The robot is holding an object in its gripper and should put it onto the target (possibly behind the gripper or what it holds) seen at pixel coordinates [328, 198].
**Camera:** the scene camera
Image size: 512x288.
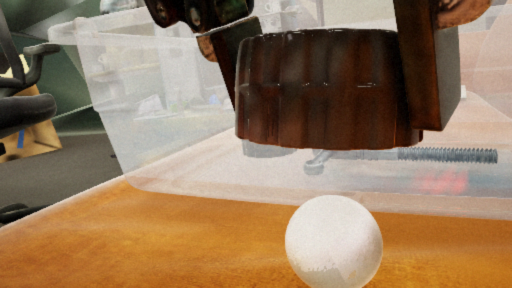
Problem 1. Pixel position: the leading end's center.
x=323, y=136
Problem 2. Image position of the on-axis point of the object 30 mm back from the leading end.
x=327, y=46
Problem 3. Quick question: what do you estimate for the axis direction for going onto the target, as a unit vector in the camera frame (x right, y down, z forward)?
[0.13, 0.97, 0.19]
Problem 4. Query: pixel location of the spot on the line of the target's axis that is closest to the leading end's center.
x=322, y=133
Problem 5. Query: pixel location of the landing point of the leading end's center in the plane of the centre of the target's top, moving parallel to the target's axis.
x=330, y=206
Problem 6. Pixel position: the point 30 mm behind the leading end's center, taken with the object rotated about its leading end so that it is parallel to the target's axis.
x=315, y=46
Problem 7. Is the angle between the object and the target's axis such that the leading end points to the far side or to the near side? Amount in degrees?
near side, 4°
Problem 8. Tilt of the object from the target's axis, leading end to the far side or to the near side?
near side
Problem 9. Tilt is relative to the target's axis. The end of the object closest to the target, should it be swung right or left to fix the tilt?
It should be swung right.
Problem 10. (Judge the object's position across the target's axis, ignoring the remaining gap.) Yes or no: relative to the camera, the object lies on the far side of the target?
No
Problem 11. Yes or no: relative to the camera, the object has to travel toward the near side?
No
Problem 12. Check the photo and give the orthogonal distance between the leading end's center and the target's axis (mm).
7.2 mm
